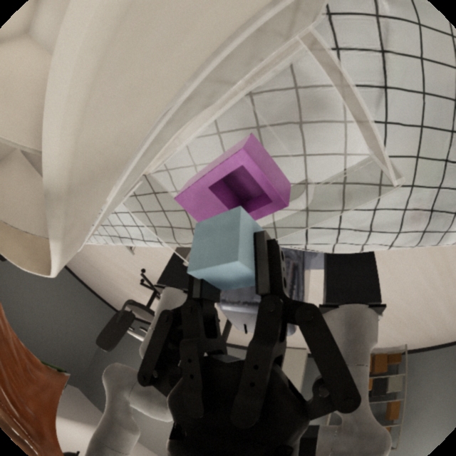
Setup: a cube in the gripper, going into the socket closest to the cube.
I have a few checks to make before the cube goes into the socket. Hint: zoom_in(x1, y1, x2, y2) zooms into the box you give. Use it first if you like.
zoom_in(150, 130, 330, 310)
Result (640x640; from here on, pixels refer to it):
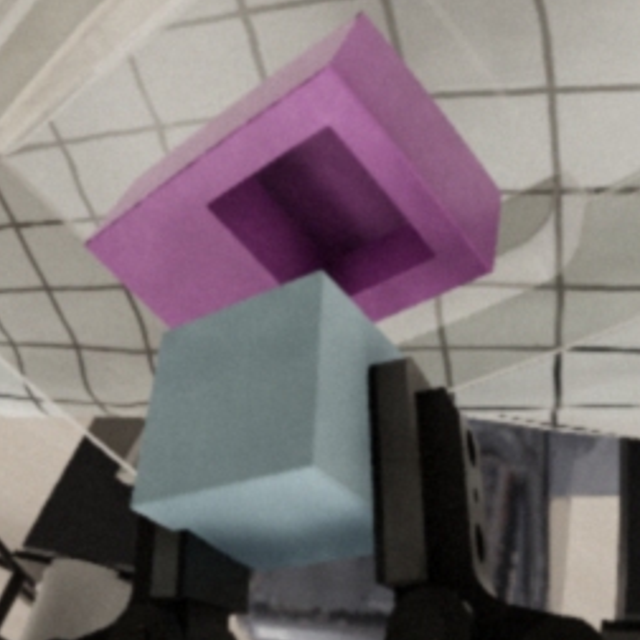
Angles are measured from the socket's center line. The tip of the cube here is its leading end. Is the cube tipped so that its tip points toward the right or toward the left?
Its tip points toward the left.
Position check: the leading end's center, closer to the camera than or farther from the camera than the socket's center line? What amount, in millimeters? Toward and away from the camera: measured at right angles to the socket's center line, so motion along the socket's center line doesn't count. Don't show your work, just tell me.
farther, 3 mm
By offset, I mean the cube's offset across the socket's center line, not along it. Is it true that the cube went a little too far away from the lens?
Yes
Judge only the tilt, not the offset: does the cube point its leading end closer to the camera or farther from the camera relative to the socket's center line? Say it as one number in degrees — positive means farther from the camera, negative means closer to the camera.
-6
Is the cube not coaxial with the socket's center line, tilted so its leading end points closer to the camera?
yes
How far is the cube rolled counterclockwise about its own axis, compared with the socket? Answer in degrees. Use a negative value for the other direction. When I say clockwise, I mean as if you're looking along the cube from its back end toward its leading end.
-9
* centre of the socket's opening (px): (318, 229)
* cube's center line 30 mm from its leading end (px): (282, 501)
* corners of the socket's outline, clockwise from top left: (205, 205), (328, 124), (437, 256), (309, 315)
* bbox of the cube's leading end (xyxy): [161, 267, 420, 415]
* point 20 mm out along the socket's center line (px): (292, 287)
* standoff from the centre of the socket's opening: 33 mm
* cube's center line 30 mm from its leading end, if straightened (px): (241, 481)
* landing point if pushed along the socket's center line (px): (335, 247)
